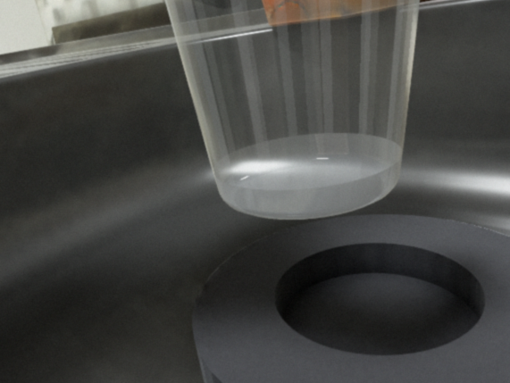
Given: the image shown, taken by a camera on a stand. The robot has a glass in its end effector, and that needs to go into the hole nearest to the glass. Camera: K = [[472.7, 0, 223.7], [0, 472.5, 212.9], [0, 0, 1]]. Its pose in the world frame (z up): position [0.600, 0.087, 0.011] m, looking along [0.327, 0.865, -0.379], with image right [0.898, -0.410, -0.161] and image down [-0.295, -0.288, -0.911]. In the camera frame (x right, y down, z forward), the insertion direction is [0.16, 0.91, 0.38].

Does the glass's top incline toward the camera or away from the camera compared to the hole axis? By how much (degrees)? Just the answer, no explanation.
away, 1°
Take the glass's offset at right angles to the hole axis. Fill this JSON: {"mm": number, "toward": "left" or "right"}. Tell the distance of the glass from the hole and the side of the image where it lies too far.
{"mm": 19.7, "toward": "left"}
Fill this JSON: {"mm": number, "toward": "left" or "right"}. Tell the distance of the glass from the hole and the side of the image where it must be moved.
{"mm": 19.7, "toward": "right"}
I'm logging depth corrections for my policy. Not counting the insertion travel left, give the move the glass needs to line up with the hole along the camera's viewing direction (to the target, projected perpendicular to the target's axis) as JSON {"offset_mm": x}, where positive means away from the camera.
{"offset_mm": -21.3}
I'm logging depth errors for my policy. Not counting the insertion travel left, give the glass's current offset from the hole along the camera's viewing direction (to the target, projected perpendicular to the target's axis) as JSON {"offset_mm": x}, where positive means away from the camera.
{"offset_mm": 21.3}
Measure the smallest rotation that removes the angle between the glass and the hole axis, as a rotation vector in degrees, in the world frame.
[0, -1, 0]
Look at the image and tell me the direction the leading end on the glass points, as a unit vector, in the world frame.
[-0.02, 0.00, -1.00]
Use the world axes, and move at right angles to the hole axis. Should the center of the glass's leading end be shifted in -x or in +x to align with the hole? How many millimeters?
+x, 3.8 mm
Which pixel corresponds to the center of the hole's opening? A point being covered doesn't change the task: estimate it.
(372, 288)
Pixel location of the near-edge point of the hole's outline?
(384, 355)
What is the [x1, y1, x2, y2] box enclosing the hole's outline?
[274, 243, 485, 355]
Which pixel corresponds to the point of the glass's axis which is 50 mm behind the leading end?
(294, 43)
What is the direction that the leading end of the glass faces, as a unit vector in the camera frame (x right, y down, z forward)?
[0.15, 0.92, 0.37]
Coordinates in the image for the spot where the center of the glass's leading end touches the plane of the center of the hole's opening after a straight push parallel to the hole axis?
(314, 260)
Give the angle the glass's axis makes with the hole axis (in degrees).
1°
